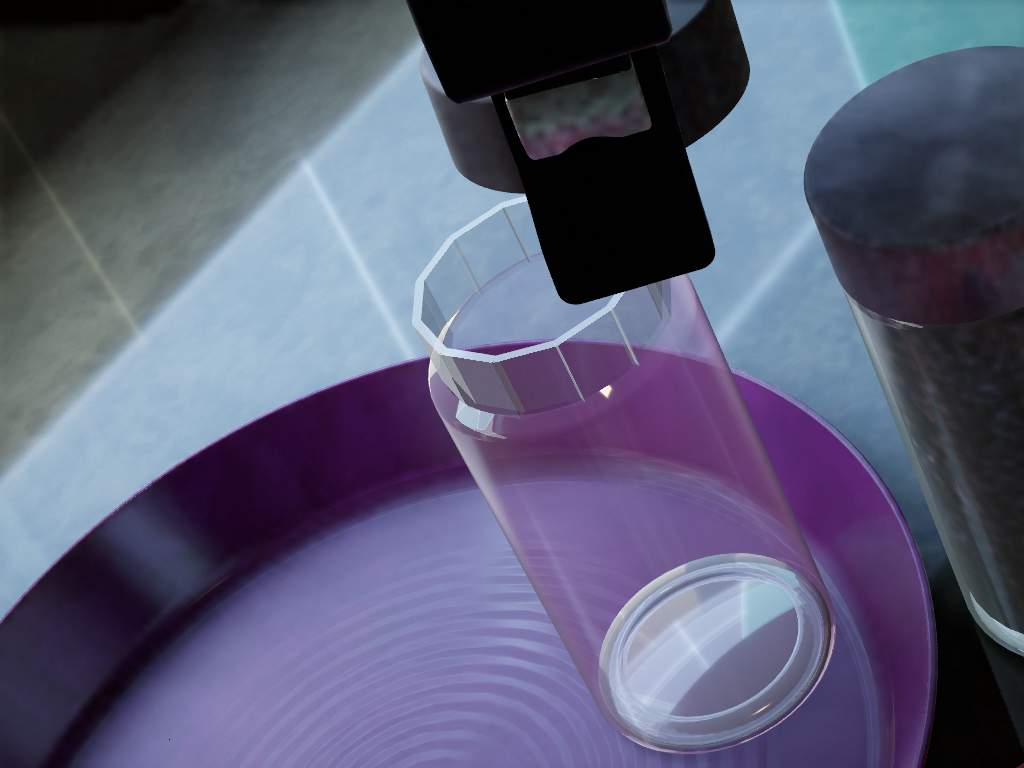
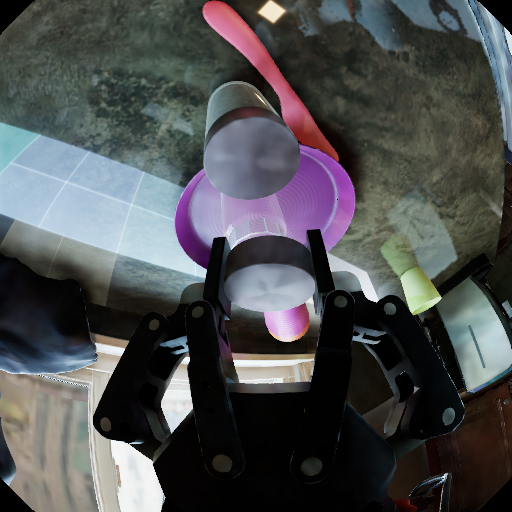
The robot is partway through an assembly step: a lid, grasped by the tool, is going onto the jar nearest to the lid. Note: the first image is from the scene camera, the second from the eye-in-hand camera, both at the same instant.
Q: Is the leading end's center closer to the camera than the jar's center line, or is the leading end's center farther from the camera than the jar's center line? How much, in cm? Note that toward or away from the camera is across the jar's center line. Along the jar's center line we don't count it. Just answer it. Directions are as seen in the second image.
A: Closer, 1.95 cm
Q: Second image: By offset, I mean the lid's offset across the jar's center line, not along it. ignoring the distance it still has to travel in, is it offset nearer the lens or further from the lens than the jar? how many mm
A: nearer the lens, 19.5 mm
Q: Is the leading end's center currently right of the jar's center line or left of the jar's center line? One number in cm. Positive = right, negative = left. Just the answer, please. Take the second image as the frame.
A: 0.39
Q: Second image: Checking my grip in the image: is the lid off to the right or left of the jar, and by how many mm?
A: Right, 3.9 mm
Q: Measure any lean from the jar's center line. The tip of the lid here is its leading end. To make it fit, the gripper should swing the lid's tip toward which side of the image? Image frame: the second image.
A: Left
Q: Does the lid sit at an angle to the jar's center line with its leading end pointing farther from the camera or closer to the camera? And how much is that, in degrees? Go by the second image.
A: Farther, 4°
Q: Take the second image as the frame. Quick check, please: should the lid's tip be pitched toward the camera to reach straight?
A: Yes
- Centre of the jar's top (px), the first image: x=528, y=271
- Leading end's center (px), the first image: x=599, y=109
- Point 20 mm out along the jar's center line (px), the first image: x=478, y=169
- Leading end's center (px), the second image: x=269, y=265
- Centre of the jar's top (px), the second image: x=259, y=251
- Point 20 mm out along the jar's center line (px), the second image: x=264, y=278
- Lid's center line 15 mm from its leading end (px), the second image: x=270, y=291
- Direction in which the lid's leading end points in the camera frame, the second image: [0.01, -0.76, 0.64]
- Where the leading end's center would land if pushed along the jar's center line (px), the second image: x=261, y=229
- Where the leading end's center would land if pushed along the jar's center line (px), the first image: x=658, y=240
